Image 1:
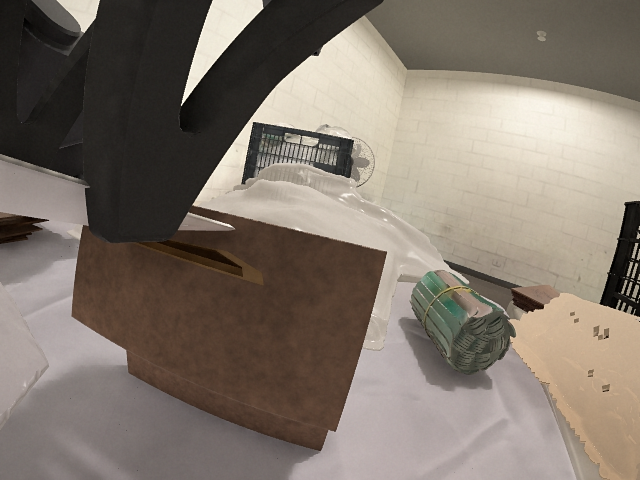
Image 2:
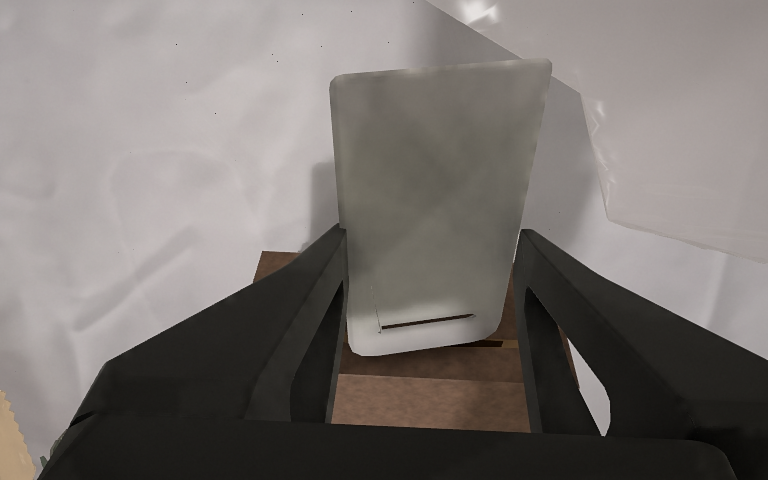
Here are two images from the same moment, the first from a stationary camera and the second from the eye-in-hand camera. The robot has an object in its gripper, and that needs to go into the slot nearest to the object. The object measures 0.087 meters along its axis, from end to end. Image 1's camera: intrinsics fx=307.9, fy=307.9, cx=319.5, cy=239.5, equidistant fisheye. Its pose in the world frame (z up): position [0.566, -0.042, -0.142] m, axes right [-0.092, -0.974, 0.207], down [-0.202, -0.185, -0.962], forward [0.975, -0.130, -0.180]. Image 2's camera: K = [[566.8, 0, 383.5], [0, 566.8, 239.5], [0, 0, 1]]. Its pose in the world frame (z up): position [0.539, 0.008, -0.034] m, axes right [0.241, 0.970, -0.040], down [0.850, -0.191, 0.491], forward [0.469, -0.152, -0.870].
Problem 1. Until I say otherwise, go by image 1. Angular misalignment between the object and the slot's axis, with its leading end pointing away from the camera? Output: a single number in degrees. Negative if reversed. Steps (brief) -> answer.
Leading end at (171, 228)
50 mm back along its center line: (5, 196)
If it were straight, that would be at (2, 200)
The difference has a component of 2.7 px nearer to the camera
At about 2.23 px/mm, that's 2.7 / 2.23 = 1.2 mm
Its back end leans asin(1.2 / 50) = 1° that way, so its leading end points further from the camera
Answer: 1
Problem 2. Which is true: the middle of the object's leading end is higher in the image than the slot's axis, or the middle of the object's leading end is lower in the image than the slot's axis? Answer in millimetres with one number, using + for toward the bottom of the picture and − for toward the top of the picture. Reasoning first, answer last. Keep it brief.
Leading end at (171, 228), slot at (172, 246)
Gap along the axis ≈ 3.1 mm
Pushed straight in, it lands at (177, 229)
Its miss has a component of 16.8 px toward the top of the picture
Scale that way ≈ 3.54 px/mm
Offset = 16.8 / 3.54 = 4.7 mm
Answer: -4.7
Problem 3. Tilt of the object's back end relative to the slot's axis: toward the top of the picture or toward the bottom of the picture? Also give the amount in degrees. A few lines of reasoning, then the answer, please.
Leading end at (171, 228)
50 mm back along its center line: (5, 196)
If it were straight, that would be at (2, 200)
The difference has a component of 3.5 px toward the top of the picture
At about 6.81 px/mm, that's 3.5 / 6.81 = 0.5 mm
Its back end leans asin(0.5 / 50) = 1° that way, so its leading end points toward the bottom of the picture
Answer: up, 1°
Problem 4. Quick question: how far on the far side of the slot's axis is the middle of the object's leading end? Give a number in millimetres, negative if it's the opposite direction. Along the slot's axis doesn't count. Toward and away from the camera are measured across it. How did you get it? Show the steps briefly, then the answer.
Image 1: leading end at (171, 228), slot at (172, 246)
Image 2: leading end at (424, 349), slot at (425, 343)
Let g be the gap along the axis, d the offset away from image 1's camera, and s the offset downward in image 1
s ≈ -4.8 mm
In image 1 it looks 0.6 mm out along the axis: 0.57 g + 0.82 d + 0.04 s = 0.6
In image 2 it looks -0.1 mm across the axis (right is positive): 0.97 d - 0.24 s = -0.1
Solving: g = 3.2 mm, d = -1.3 mm
Answer: -1.3
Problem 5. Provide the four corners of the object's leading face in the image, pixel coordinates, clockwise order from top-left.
(125, 227), (229, 228), (229, 230), (124, 229)
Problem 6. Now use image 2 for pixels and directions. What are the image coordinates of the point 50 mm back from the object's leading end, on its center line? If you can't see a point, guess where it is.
(434, 217)
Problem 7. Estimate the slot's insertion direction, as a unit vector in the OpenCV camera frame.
[-0.02, 0.75, 0.66]
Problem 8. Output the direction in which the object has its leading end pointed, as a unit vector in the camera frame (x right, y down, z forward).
[0.00, 0.74, 0.67]
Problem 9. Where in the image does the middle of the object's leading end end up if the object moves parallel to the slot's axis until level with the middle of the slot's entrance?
(423, 356)
